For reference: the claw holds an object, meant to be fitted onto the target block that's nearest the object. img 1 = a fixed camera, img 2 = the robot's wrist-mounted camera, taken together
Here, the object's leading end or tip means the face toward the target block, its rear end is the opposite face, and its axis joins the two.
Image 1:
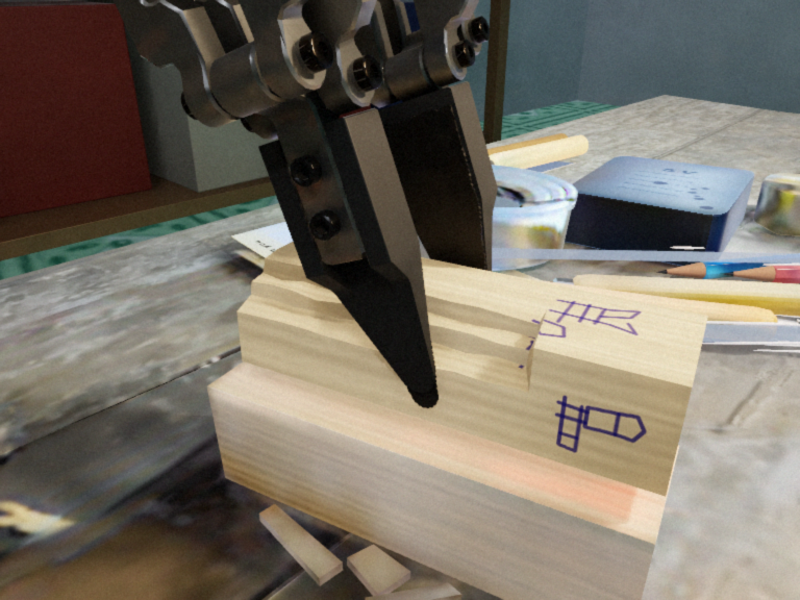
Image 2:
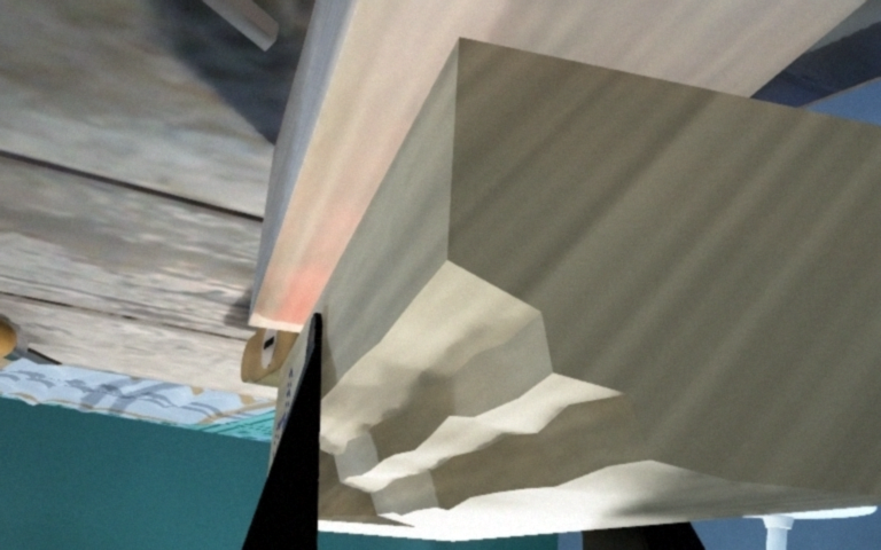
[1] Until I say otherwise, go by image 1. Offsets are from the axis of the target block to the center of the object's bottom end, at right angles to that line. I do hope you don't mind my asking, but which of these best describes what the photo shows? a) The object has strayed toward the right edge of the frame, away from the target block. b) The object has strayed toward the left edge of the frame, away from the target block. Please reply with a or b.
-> a
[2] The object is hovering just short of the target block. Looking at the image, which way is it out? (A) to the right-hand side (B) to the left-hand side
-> A
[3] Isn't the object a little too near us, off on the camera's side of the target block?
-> No
